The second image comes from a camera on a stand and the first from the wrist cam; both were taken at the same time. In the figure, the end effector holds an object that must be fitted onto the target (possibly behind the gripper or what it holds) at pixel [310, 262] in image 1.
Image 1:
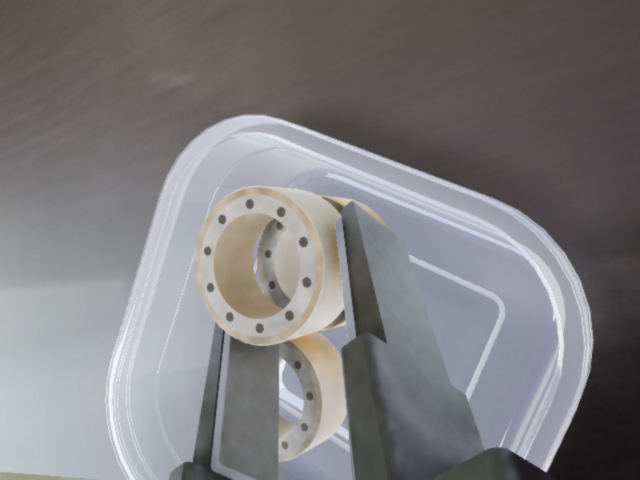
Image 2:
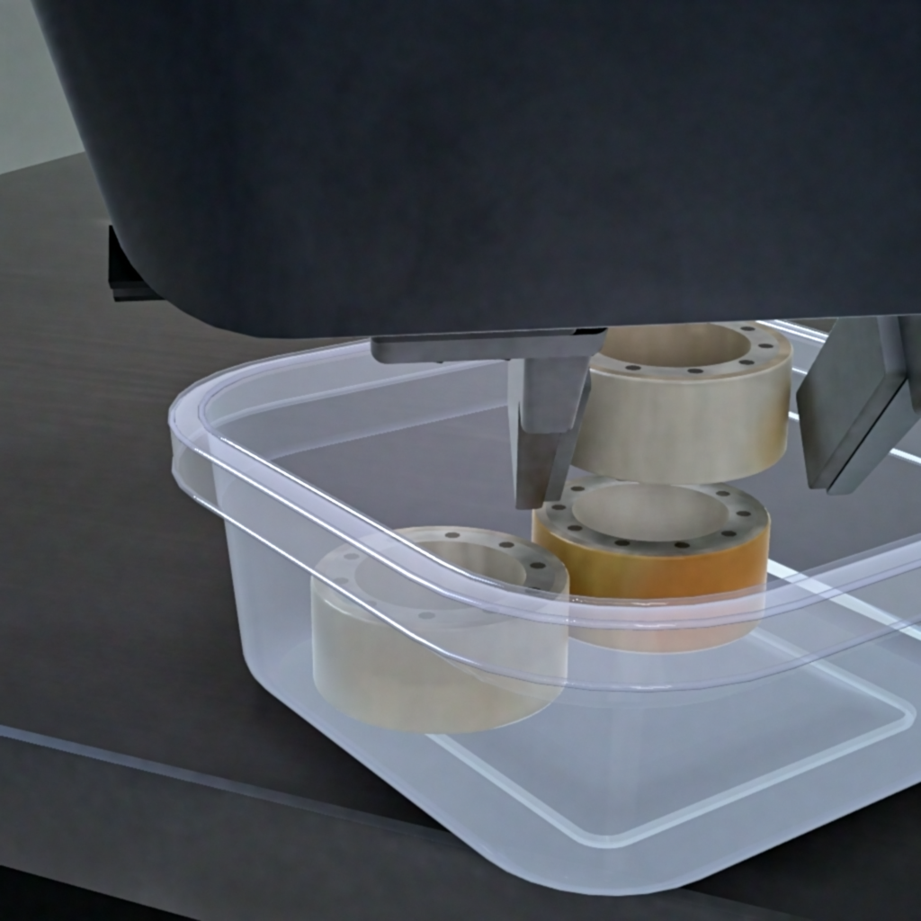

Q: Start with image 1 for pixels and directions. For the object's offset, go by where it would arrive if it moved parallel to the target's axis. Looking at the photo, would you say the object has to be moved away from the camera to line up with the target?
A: Yes

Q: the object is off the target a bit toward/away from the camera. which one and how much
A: toward, 1.8 mm

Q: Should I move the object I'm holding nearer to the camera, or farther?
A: I should move it farther.
